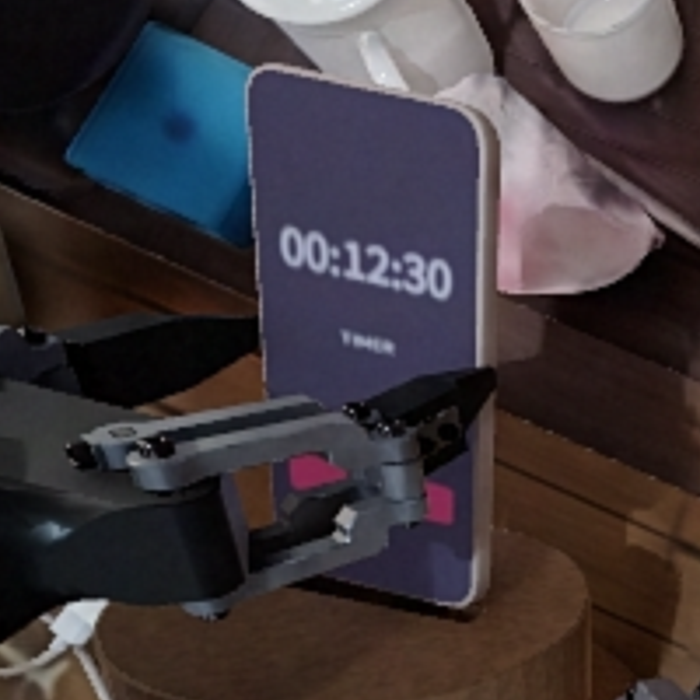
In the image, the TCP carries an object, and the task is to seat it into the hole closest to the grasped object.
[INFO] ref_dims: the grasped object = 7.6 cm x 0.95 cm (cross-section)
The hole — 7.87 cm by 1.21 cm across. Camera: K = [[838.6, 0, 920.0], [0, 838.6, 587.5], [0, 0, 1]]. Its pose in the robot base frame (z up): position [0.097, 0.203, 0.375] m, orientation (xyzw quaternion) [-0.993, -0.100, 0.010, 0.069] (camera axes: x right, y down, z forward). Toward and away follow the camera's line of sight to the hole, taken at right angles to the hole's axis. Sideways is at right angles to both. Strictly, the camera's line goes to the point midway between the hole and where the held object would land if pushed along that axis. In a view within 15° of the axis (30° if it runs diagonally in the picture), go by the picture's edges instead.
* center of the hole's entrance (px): (372, 594)
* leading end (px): (383, 587)
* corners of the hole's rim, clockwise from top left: (252, 579), (280, 565), (489, 609), (469, 624)
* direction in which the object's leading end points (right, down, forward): [-0.20, 0.92, 0.34]
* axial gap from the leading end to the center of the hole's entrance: 0.7 mm
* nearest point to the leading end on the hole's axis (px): (372, 592)
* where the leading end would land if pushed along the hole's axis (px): (383, 589)
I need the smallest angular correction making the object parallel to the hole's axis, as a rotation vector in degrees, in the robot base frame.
[5, -1, 1]
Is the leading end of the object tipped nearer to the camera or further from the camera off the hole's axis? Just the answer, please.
nearer
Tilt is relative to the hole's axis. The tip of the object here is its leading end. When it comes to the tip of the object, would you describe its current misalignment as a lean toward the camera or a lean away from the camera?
Toward
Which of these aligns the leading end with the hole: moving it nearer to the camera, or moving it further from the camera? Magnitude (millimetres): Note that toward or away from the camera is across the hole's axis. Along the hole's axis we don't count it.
Hard to tell from this view: somewhere between 11.0 mm nearer and 1.0 mm further. I'd look again from closer, or from another side.
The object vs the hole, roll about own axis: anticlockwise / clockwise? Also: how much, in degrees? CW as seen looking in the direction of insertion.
1° clockwise
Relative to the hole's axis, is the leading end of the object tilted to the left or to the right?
left
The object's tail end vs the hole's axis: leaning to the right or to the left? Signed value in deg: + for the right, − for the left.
+4
